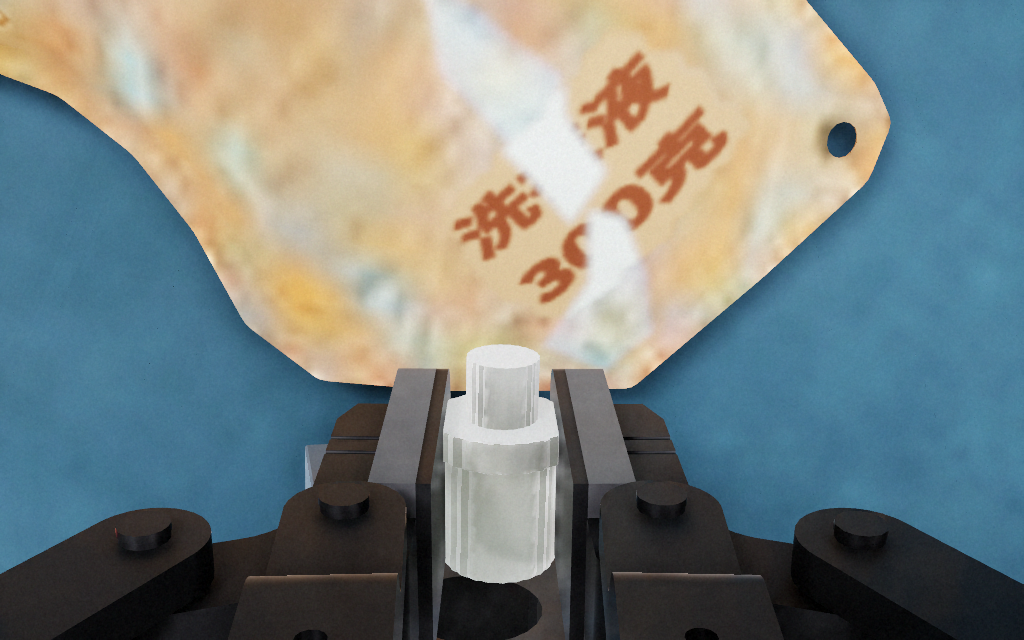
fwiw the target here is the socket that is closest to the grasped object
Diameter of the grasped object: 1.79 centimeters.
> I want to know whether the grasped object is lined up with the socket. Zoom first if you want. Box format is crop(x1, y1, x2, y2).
crop(190, 130, 700, 640)
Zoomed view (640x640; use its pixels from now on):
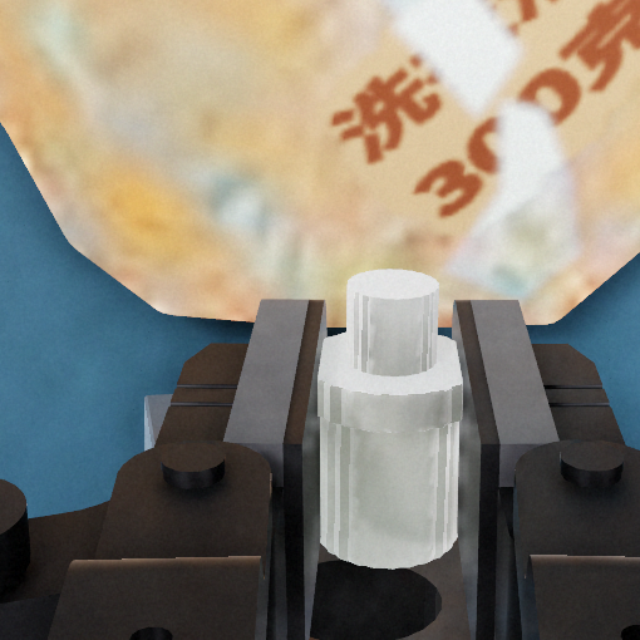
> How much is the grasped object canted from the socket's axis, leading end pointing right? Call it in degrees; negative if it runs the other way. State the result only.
0
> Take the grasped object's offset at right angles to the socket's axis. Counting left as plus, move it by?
3.1 mm
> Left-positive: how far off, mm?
-3.1 mm
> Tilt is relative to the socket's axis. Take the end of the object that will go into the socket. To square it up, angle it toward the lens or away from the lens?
Toward the lens
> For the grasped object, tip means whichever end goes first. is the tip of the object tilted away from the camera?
yes
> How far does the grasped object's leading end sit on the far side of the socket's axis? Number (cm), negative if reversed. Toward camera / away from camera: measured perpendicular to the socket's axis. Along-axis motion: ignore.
-0.51
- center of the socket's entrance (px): (355, 599)
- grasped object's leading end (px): (386, 536)
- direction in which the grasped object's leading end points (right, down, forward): [-0.03, 0.95, 0.30]
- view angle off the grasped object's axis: 61°
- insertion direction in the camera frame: [-0.03, 0.97, 0.26]
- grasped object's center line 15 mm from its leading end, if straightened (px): (391, 401)
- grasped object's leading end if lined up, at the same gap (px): (358, 514)
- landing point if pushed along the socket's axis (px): (383, 623)
